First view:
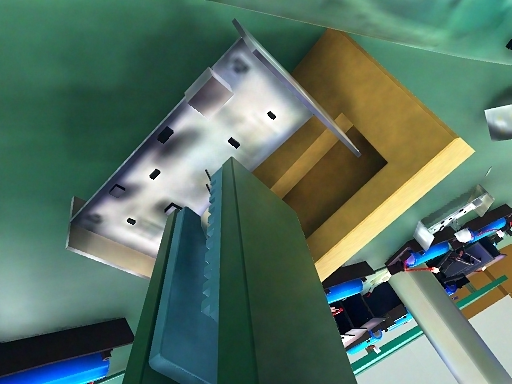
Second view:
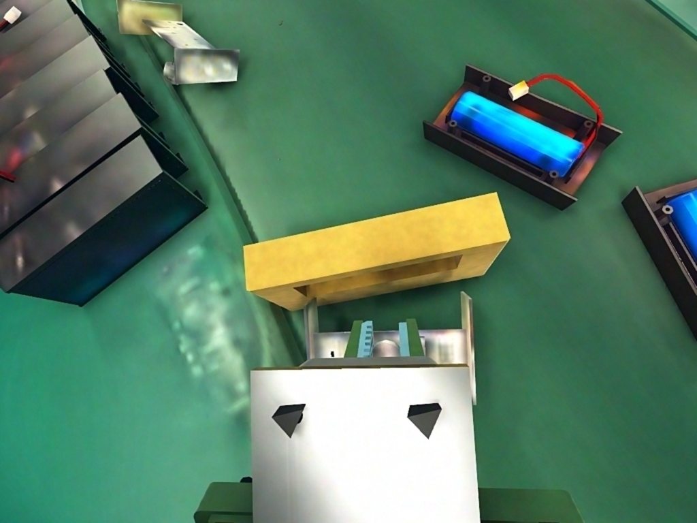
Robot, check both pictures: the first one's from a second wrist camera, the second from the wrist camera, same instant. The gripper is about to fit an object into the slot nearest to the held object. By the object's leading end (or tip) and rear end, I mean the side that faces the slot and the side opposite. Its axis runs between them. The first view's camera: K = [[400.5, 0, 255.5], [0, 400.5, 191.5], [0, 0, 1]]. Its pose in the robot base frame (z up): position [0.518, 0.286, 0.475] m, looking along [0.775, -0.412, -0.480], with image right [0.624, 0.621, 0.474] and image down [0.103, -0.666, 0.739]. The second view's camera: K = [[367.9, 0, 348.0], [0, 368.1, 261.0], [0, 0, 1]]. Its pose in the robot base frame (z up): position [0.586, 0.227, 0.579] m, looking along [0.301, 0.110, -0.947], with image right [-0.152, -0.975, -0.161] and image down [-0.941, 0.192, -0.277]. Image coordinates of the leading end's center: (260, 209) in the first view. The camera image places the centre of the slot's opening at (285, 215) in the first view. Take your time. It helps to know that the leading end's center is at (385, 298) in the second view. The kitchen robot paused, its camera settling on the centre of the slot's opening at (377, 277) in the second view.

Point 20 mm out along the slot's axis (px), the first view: (245, 211)
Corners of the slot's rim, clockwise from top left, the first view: (341, 112), (388, 162), (235, 305), (209, 254)
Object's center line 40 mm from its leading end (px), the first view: (158, 144)
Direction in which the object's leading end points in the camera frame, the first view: [0.66, 0.44, 0.61]
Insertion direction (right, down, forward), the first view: [0.62, 0.10, 0.77]
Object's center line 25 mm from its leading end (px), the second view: (388, 353)
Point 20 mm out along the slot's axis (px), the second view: (386, 323)
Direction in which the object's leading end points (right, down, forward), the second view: [-0.06, -1.00, -0.06]
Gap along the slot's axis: 8.8 mm
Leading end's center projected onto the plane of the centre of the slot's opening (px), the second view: (382, 278)
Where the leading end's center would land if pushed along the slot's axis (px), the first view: (277, 211)

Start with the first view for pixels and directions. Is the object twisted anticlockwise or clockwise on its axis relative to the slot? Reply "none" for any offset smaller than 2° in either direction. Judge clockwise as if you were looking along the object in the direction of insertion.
none

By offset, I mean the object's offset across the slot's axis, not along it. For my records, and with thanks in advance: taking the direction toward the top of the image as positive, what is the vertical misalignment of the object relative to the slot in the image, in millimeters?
+1.1 mm

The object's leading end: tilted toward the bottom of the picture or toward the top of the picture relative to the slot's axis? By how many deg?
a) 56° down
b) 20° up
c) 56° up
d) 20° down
d

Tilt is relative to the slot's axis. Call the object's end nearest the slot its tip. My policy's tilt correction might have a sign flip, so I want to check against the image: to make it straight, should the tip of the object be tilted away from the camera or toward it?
The tip should be tilted away from the camera.

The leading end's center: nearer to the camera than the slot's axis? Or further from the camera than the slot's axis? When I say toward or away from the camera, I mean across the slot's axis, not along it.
Further

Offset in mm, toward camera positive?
-3.4 mm
